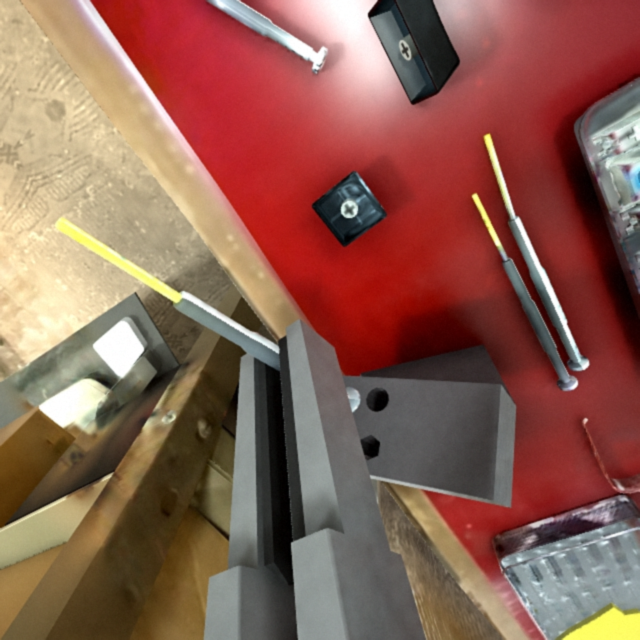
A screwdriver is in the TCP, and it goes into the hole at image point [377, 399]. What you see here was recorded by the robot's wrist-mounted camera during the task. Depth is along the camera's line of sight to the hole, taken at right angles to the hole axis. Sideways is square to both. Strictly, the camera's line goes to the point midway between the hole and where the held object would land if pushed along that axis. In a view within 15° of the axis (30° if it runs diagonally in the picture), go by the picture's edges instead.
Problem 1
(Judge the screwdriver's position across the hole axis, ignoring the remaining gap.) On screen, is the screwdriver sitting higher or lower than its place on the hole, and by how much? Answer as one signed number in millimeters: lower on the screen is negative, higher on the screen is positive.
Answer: -5 mm
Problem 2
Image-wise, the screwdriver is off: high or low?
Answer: Low
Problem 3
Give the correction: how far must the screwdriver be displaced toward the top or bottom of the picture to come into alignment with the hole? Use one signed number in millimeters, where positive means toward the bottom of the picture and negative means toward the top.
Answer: -5 mm
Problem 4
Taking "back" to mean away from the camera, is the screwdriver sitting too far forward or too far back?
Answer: too far forward
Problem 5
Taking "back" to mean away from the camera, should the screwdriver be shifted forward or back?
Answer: back
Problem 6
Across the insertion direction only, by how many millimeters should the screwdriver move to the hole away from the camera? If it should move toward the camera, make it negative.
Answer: +4 mm
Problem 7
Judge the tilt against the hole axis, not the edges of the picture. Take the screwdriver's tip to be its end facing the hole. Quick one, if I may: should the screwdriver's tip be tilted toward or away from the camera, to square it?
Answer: Away
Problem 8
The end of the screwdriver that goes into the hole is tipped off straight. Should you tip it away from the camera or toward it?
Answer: away
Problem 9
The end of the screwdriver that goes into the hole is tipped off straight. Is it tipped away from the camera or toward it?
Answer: toward
